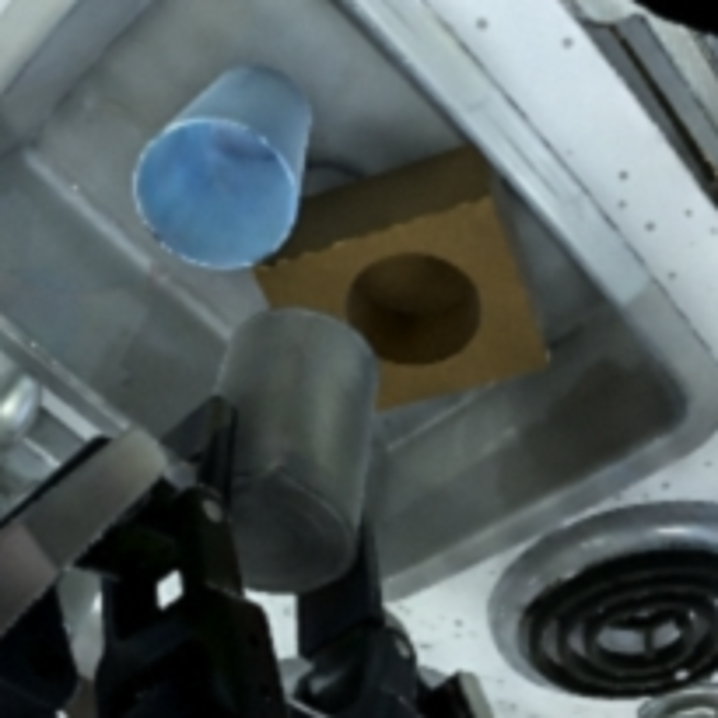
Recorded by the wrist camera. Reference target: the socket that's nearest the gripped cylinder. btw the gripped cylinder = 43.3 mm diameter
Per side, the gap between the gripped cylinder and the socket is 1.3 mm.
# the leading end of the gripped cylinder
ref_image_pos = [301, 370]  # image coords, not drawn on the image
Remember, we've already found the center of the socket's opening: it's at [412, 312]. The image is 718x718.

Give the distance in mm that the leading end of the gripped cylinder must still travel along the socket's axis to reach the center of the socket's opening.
52.5 mm
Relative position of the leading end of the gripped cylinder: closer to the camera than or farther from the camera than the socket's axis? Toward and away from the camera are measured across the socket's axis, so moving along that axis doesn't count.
Closer
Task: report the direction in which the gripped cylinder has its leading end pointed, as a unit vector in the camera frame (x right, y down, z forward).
[0.08, -0.58, 0.81]
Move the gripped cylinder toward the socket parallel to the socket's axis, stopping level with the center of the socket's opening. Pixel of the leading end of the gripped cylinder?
[324, 270]
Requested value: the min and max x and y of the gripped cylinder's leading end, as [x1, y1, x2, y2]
[225, 305, 379, 427]
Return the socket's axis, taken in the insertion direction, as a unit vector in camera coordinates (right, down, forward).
[0.07, -0.57, 0.82]
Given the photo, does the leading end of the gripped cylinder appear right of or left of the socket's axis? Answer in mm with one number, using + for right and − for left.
-30.8
